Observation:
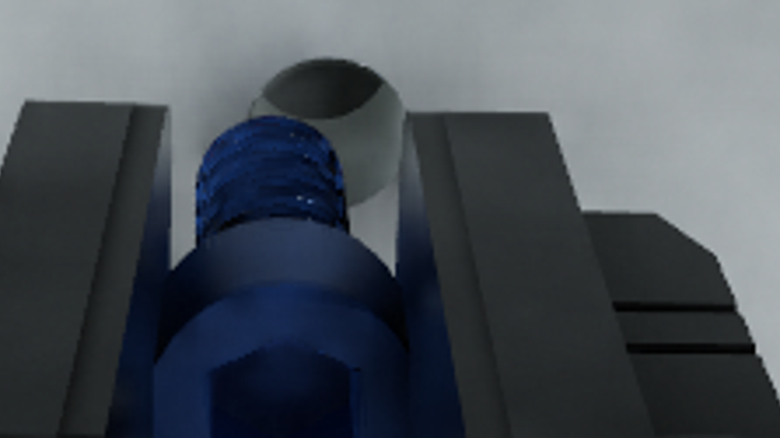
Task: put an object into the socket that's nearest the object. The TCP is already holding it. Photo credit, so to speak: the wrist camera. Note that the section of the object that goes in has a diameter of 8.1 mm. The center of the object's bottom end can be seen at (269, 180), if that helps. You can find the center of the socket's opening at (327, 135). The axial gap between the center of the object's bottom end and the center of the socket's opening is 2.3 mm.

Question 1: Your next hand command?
Move the object 3.4 mm right and 1.5 mm toward the camera. Then push it straight in.
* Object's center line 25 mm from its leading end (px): (282, 381)
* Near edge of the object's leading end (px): (264, 111)
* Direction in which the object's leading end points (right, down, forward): [-0.10, -0.32, 0.94]
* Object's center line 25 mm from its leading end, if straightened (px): (278, 384)
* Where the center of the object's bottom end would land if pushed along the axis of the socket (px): (269, 165)
